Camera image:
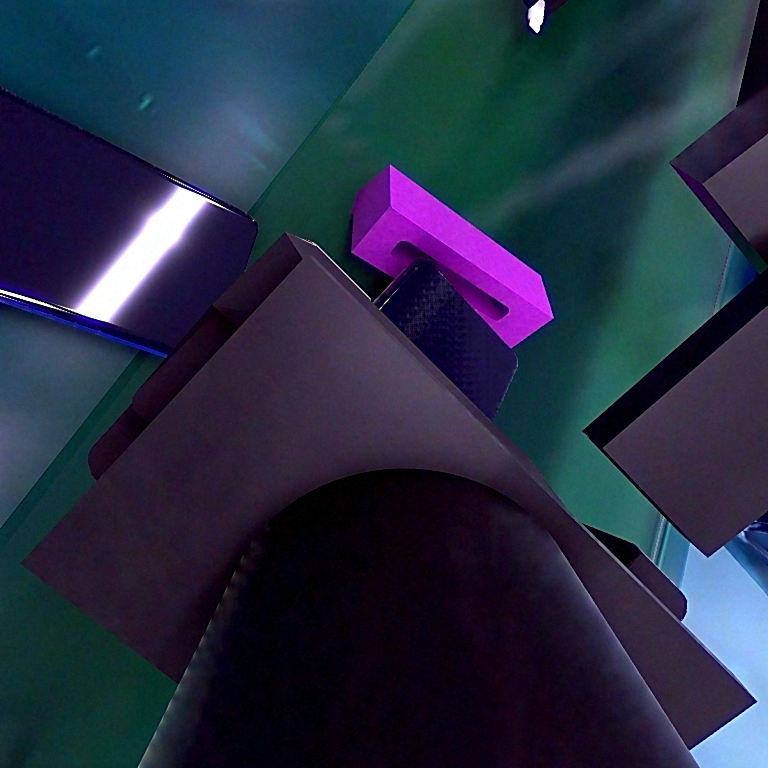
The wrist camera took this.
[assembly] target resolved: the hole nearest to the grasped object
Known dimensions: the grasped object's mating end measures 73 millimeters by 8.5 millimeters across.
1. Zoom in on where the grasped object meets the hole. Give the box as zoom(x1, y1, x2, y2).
zoom(300, 170, 570, 440)
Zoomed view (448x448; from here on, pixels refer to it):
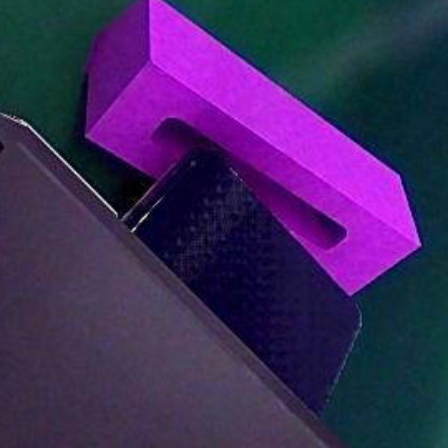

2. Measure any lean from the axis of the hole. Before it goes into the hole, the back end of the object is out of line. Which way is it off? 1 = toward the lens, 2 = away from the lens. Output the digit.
1

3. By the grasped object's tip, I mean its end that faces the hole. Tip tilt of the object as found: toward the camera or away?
As found, the tip is tilted 16° away from the camera.

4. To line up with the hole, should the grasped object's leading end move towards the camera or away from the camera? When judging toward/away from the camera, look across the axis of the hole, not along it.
towards

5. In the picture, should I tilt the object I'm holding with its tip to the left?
Yes

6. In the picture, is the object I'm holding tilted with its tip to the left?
No

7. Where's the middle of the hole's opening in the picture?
(255, 188)

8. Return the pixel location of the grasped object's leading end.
(279, 233)

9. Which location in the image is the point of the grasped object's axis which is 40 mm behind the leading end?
(229, 308)

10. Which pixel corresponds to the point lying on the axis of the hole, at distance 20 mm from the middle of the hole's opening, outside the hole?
(261, 233)

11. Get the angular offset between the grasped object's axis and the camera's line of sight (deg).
35°

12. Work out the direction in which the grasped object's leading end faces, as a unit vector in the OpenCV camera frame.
[0.44, -0.59, 0.67]

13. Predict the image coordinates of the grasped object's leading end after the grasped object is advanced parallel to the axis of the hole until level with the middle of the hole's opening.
(272, 193)

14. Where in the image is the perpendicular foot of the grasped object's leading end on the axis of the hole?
(260, 228)
